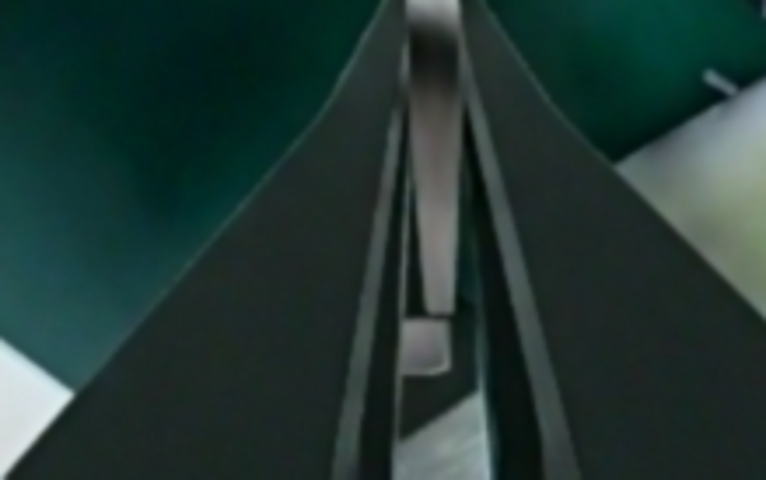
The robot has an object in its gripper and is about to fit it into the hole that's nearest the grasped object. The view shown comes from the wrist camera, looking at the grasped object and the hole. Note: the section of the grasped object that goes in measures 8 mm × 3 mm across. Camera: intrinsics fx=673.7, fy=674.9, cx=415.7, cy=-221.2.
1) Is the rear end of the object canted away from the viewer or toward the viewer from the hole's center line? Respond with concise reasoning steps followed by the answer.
If it were straight, the object would be seen about 37° from end-on
It's seen about 34° from end-on
Its rear end leans 37 - 34 = 3° toward the viewer, so its leading end points away from the viewer
Answer: toward
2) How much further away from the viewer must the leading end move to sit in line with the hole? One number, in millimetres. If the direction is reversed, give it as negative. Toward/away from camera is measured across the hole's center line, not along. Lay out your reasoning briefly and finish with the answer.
Leading end at (439, 309), hole at (407, 345)
Gap along the axis ≈ 3.3 mm
Pushed straight in, it lands at (441, 322)
Its miss has a component of 16.6 px away from the viewer
Scale that way ≈ 5.64 px/mm
Offset = 16.6 / 5.64 = 2.9 mm
Answer: -2.9
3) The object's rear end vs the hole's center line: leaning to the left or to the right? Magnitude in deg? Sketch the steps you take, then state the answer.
Leading end at (439, 309)
50 mm back along its center line: (434, 94)
If it were straight, that would be at (415, 85)
The difference has a component of 17.1 px to the right
At about 6.01 px/mm, that's 17.1 / 6.01 = 2.8 mm
Its rear end leans asin(2.8 / 50) = 3° that way, so its leading end points to the left
Answer: right, 3°
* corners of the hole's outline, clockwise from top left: (373, 321), (444, 320), (444, 370), (368, 371)
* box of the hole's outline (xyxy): [368, 320, 444, 371]
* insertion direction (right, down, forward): [0.09, 0.96, 0.26]
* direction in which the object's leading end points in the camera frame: [0.03, 0.95, 0.31]
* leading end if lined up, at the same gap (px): (405, 332)
